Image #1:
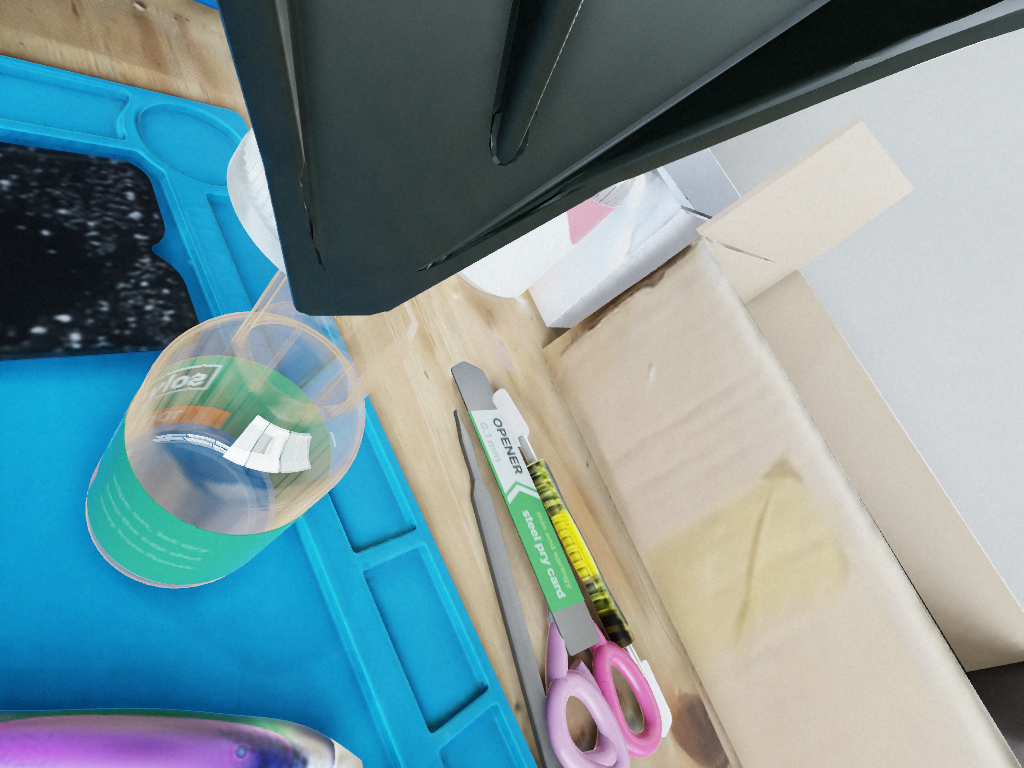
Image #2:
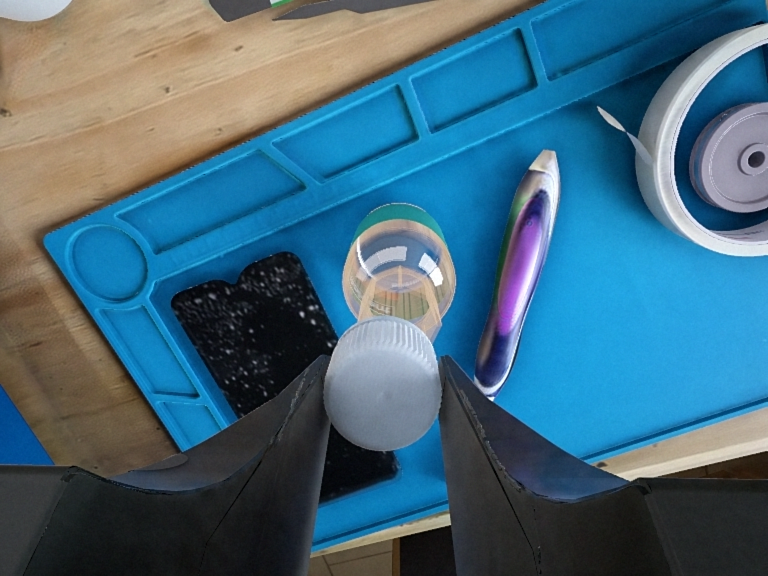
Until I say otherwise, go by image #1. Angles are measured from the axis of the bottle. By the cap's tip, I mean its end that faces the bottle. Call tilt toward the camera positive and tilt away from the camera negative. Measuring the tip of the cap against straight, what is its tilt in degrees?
+3°

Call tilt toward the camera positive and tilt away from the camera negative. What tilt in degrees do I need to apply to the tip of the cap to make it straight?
-3°

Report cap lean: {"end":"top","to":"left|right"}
{"end":"top","to":"right"}

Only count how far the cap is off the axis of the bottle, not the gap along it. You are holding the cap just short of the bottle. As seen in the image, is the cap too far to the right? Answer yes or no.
No

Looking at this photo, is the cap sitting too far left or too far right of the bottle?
It's sitting too far left.

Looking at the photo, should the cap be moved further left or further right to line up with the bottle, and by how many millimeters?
Further right, 10 mm
